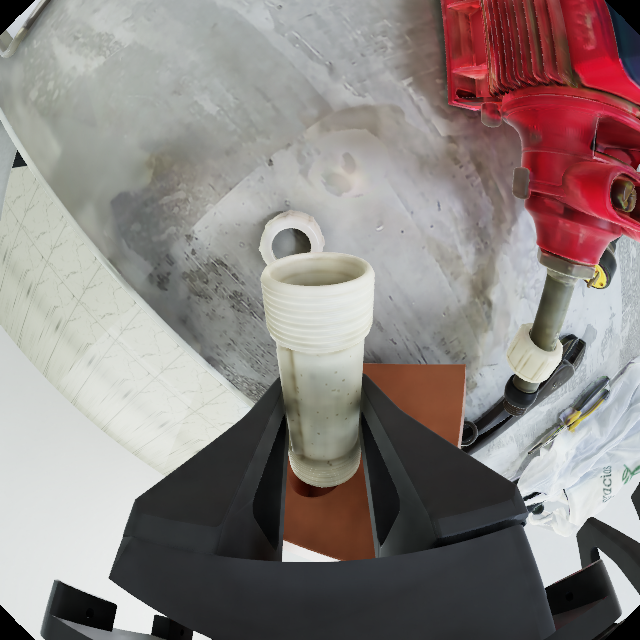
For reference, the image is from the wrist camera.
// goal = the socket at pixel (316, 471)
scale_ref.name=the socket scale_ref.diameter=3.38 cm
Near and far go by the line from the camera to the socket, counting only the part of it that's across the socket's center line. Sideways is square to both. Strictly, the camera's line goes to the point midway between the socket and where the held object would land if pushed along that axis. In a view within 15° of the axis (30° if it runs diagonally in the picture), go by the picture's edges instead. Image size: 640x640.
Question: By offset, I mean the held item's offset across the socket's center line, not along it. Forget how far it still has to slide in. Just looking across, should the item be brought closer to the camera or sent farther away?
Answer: farther away
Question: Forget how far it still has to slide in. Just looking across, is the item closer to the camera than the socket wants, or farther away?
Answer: closer
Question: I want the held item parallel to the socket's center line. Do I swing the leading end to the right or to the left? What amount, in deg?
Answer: right, 14 degrees
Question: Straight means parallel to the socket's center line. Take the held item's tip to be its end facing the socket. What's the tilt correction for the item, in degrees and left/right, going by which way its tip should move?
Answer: 14° right
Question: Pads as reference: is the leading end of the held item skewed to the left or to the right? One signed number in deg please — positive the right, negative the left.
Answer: 0
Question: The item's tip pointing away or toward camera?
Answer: away
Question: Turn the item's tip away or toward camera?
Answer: toward
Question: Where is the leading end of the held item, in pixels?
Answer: (325, 459)
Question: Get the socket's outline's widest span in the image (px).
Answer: 59 px
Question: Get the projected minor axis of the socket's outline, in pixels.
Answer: 46 px
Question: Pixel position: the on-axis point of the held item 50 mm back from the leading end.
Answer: (321, 374)
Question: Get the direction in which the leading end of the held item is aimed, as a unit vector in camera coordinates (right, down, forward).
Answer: [0.03, 0.87, 0.49]
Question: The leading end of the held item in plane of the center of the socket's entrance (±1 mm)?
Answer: no
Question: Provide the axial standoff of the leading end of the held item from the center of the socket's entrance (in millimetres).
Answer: 33.4 mm
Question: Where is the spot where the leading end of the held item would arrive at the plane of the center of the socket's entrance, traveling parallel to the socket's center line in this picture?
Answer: (343, 491)
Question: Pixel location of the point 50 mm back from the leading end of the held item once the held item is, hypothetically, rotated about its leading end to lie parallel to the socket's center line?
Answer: (282, 378)
